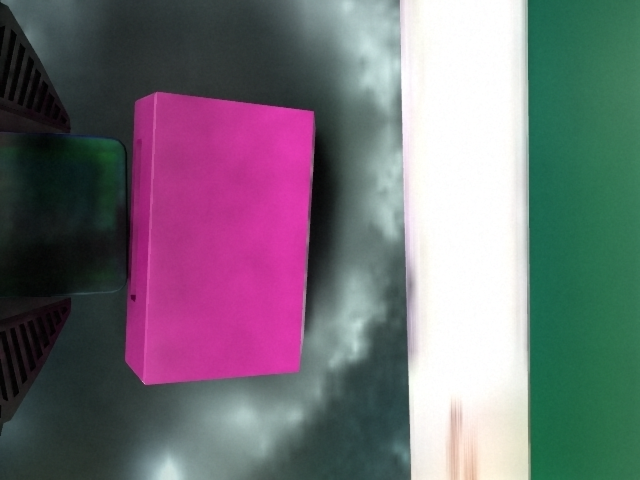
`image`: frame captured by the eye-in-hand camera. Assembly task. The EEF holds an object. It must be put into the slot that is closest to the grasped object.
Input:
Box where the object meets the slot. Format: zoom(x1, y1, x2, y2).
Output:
zoom(0, 90, 310, 400)
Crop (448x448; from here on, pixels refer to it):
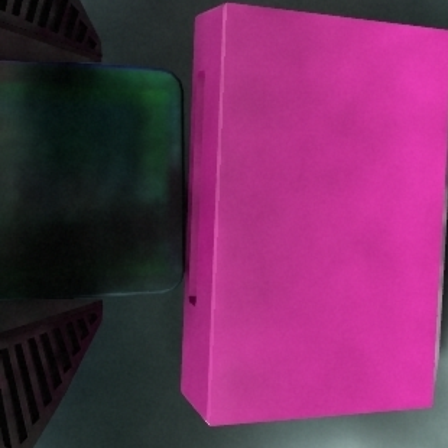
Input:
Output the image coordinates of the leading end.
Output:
(181, 181)
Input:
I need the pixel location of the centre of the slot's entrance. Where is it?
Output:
(196, 188)
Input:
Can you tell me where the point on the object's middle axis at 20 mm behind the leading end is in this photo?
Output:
(87, 181)
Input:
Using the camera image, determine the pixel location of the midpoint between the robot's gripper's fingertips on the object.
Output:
(42, 181)
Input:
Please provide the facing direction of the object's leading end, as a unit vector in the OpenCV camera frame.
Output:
[0.87, -0.01, 0.49]
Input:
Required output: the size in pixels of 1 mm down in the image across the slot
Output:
4.6
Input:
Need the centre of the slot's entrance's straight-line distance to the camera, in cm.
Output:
21.6 cm
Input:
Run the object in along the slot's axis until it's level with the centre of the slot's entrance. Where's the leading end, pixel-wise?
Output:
(187, 181)
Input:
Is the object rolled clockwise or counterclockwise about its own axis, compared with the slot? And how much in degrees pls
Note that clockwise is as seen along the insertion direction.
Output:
3.3 deg counterclockwise
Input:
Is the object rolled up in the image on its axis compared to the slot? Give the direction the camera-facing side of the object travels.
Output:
yes
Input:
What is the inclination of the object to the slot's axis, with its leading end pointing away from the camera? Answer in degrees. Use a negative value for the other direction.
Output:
1.1
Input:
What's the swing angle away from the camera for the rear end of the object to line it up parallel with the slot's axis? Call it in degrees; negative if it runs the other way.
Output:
1.1
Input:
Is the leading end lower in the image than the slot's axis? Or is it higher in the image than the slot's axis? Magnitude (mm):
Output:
1 mm higher
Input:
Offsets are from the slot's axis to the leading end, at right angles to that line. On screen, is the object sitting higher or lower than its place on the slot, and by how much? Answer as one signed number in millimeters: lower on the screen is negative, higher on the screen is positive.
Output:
+1 mm
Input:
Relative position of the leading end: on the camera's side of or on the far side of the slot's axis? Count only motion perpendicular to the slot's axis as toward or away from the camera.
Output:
far side
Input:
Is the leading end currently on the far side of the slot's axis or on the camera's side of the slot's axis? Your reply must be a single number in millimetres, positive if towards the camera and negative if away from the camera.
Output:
-9
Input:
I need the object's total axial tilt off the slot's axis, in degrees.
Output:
2.1
